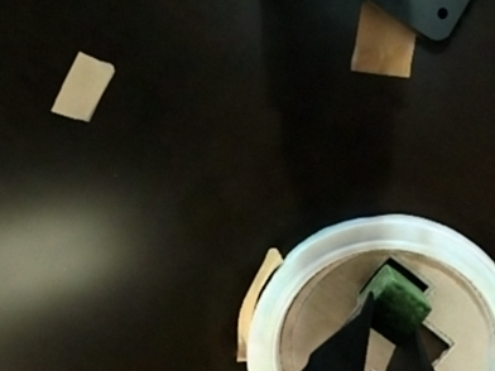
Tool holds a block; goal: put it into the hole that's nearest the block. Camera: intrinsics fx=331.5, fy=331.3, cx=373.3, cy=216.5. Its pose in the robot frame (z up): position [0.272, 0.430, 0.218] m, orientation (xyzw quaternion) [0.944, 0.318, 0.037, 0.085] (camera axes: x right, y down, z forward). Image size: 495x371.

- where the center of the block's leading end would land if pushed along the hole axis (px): (388, 291)
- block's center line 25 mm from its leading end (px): (395, 311)
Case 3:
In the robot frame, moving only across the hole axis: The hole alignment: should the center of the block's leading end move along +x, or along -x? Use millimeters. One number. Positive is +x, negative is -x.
3.2
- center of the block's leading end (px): (389, 294)
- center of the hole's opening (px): (396, 289)
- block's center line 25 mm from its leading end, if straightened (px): (392, 312)
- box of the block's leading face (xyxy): [356, 262, 421, 325]
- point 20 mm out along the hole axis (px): (399, 303)
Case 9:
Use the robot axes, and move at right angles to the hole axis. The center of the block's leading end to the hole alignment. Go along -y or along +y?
+y
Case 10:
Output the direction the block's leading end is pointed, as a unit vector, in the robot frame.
[-0.03, -0.07, -1.00]
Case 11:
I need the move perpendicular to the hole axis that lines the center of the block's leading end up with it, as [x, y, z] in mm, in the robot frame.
[3.2, 3.9, 0.0]
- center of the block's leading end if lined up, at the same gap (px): (397, 292)
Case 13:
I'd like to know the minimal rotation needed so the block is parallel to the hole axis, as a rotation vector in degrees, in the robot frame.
[4, -2, 0]
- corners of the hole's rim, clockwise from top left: (390, 252), (435, 285), (402, 325), (357, 294)
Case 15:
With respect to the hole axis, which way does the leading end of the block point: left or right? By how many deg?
left, 4°
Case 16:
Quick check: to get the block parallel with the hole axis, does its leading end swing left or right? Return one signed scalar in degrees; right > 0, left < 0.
4
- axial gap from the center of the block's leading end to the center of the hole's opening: 4.1 mm
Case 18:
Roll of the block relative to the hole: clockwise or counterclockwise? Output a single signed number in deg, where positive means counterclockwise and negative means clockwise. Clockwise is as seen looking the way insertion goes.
-2
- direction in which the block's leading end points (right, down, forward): [-0.09, -0.15, 0.99]
